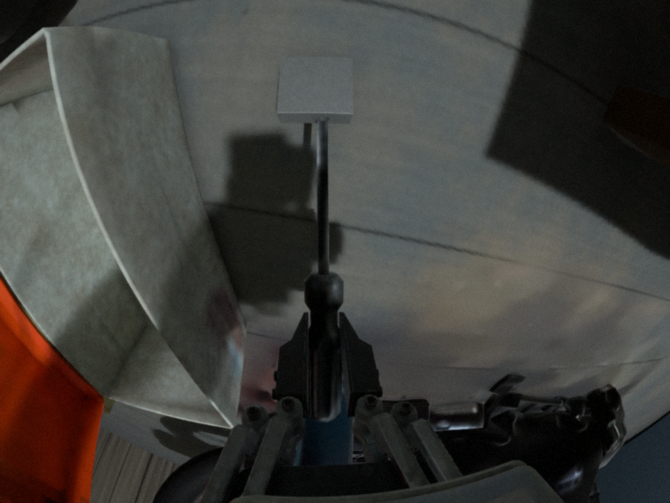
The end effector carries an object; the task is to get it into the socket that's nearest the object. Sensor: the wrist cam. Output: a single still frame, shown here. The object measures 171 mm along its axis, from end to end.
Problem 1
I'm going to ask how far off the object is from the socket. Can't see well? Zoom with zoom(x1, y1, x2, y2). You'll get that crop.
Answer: zoom(270, 70, 370, 170)
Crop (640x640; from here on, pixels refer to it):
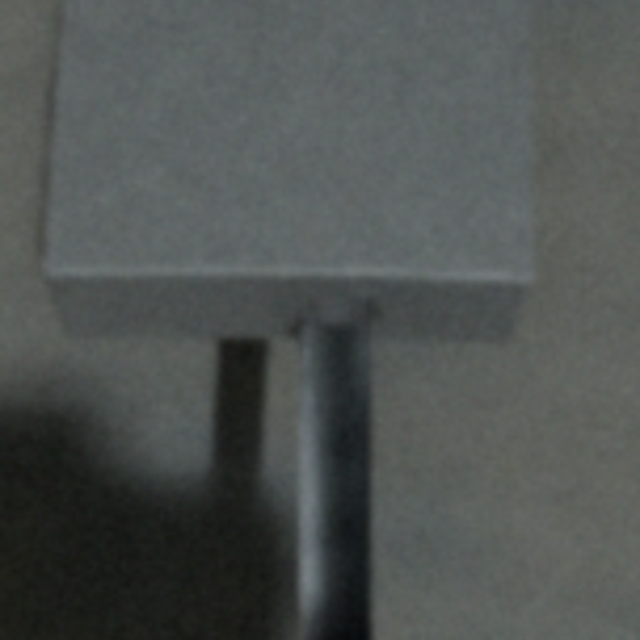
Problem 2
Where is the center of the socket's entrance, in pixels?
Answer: [338, 311]
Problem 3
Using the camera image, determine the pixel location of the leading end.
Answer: [336, 325]
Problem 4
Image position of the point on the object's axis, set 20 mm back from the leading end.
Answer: [332, 564]
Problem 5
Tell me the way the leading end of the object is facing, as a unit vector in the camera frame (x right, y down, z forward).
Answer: [0.01, -0.99, -0.15]
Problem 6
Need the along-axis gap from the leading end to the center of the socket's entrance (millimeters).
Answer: 2.0 mm
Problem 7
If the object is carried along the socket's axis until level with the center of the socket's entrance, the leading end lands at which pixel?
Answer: [337, 302]
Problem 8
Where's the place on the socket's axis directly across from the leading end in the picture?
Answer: [337, 334]
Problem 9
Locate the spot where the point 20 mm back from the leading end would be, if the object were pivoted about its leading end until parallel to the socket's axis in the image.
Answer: [331, 560]
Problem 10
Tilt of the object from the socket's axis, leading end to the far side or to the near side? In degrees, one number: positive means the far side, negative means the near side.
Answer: -3.6
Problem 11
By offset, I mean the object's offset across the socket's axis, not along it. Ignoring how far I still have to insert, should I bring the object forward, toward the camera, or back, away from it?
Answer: I should bring it back.
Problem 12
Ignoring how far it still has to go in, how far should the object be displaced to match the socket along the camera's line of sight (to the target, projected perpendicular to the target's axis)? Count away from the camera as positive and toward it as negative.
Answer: +2.1 mm
